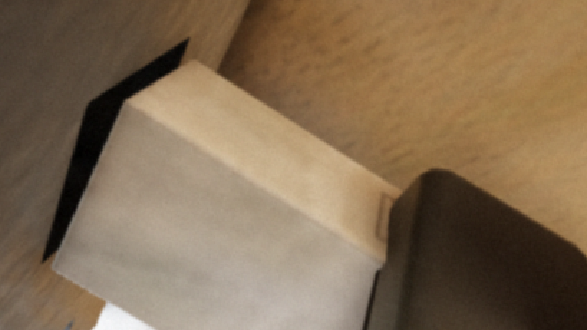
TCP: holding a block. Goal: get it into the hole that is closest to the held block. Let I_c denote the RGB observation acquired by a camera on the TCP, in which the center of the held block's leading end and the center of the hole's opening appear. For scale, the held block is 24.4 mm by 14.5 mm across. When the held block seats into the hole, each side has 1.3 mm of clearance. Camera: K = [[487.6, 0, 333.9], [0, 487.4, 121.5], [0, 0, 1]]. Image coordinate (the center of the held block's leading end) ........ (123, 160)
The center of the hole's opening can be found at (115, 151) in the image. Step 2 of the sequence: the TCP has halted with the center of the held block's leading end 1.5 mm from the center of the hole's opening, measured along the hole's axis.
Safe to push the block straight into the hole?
No. Turn the block 9.5 degrees anticlockwise, as seen from its rear end. Then slide it straight in.
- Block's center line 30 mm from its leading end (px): (344, 296)
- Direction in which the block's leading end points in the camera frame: [-0.84, -0.54, -0.07]
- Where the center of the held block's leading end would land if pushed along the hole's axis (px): (112, 153)
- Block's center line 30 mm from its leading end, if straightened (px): (342, 302)
